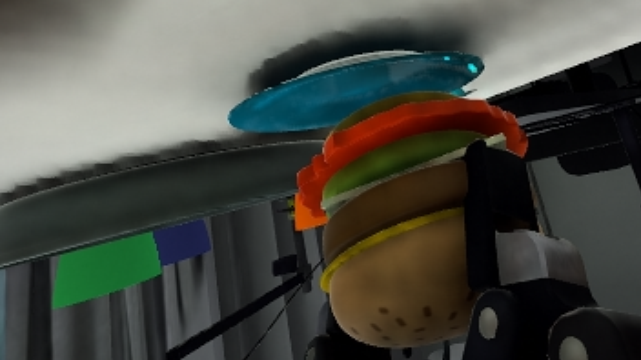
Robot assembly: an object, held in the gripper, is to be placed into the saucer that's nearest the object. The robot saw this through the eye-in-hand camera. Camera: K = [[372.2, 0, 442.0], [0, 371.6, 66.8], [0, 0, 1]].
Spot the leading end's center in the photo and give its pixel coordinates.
(404, 135)
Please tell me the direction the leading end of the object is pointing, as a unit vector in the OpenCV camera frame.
[-0.25, -0.74, 0.62]
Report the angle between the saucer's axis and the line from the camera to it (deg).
79°
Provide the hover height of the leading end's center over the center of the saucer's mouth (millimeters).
18.5 mm
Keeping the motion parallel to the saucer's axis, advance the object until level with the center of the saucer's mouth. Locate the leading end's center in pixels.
(394, 90)
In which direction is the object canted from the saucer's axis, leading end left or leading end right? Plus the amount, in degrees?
Right, 1°
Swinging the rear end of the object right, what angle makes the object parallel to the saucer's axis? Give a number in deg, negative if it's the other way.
1
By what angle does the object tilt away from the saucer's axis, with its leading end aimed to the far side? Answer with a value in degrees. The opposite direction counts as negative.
25
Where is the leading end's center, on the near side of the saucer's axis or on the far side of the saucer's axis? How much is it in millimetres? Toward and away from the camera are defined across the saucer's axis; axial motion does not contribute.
Can't tell exactly from this view: somewhere between 10.0 mm to the near side and 6.0 mm to the far side. I'd look again from closer, or from another side.
